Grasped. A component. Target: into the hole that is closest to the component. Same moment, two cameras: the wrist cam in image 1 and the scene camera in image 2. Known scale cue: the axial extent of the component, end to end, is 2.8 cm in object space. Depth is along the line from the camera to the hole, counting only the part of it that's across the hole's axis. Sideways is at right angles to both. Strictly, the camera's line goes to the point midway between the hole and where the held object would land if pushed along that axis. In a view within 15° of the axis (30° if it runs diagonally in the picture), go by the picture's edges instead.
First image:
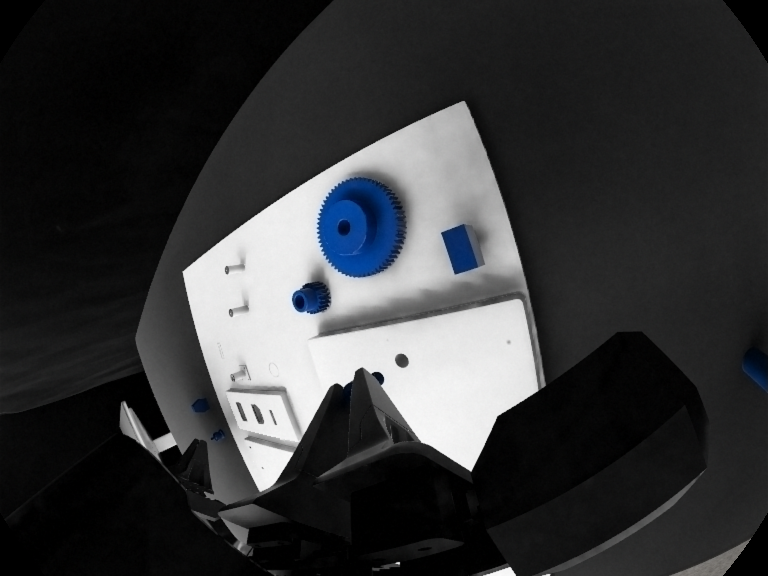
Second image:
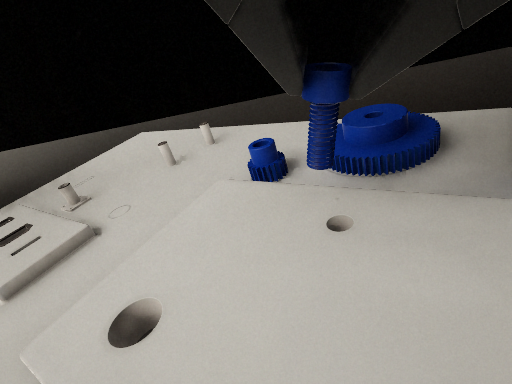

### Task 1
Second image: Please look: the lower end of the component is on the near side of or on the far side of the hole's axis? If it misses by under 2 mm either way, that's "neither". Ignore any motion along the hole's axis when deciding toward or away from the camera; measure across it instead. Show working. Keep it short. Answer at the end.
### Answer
The second image: leading end at (319, 163), hole at (339, 222)
The first image: leading end at (377, 378), hole at (401, 360)
Let g be the gap along the axis, d the offset away from the second image's camera, and s the offset to the right in the second image
s ≈ -3.0 mm
In the second image it looks 18.7 mm out along the axis: 0.79 g + 0.62 d + 0.01 s = 18.7
In the first image it looks -0.1 mm across the axis (down is positive): -1.0 d = -0.1
Solving: g = 23.6 mm, d = 0.1 mm
Answer: neither

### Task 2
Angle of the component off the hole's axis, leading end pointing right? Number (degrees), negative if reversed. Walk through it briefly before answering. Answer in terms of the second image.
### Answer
Leading end at (319, 163)
20 mm back along its center line: (325, 98)
If it were straight, that would be at (307, 100)
The difference has a component of 17.6 px right
At about 3.74 px/mm, that's 17.6 / 3.74 = 4.7 mm
Its back end leans asin(4.7 / 20) = 14° that way, so its leading end points left
Answer: -14

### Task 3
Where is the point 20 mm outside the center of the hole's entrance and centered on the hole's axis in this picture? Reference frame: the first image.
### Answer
(384, 373)

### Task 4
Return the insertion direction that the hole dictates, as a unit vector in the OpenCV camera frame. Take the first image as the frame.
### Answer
[0.51, -0.15, 0.85]

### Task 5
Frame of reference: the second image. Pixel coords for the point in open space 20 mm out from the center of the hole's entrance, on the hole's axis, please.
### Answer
(331, 172)

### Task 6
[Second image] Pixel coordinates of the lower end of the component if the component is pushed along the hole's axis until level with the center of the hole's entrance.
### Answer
(330, 223)

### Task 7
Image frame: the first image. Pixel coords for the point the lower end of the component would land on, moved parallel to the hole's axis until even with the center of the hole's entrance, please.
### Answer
(398, 363)
